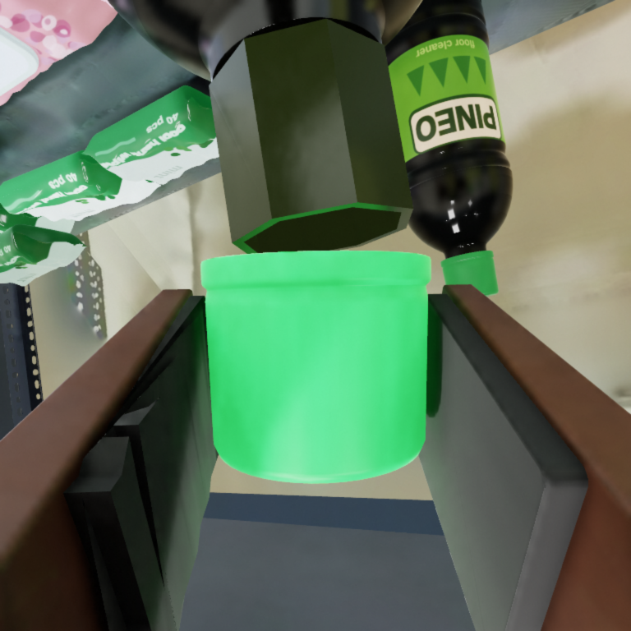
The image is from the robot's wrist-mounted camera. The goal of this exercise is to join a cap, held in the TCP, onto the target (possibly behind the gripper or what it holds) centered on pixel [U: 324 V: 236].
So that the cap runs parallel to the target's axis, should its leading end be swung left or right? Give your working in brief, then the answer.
Leading end at (315, 261)
20 mm back along its center line: (318, 406)
If it were straight, that would be at (339, 408)
The difference has a component of 21.1 px left
At about 7.37 px/mm, that's 21.1 / 7.37 = 2.9 mm
Its rear end leans asin(2.9 / 20) = 8° that way, so its leading end points right
Answer: left
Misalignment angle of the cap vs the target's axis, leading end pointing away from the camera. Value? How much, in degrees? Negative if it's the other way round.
-6
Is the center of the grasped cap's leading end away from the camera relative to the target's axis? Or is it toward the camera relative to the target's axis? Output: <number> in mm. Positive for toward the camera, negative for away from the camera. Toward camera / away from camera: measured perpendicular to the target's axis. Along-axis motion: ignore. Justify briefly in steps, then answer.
Leading end at (315, 261), target at (324, 236)
Gap along the axis ≈ 3.2 mm
Pushed straight on, it lands at (311, 237)
Its miss has a component of 0.3 px toward the camera
Scale that way ≈ 1.75 px/mm
Offset = 0.3 / 1.75 = 0.2 mm
Answer: 0.2
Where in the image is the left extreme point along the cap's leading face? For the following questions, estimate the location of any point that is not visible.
(204, 263)
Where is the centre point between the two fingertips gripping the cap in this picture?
(318, 369)
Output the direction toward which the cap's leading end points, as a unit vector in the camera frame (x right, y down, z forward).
[-0.02, -1.00, -0.05]
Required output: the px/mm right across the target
7.3
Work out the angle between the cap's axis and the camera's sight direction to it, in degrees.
86 degrees
